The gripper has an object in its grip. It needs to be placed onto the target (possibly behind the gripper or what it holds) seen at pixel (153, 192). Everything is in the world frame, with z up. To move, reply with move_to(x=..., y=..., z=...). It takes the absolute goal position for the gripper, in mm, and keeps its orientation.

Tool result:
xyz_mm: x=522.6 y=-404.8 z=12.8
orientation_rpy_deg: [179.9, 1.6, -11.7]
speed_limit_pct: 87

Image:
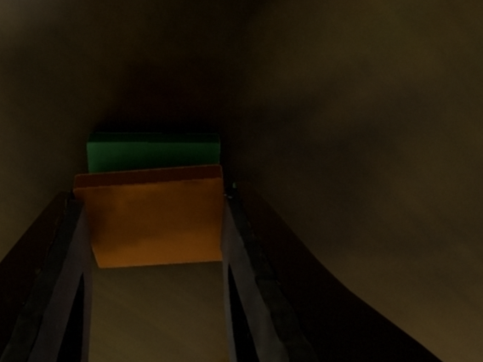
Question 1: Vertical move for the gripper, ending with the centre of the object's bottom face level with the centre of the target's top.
move_to(x=522.6, y=-404.8, z=5.0)
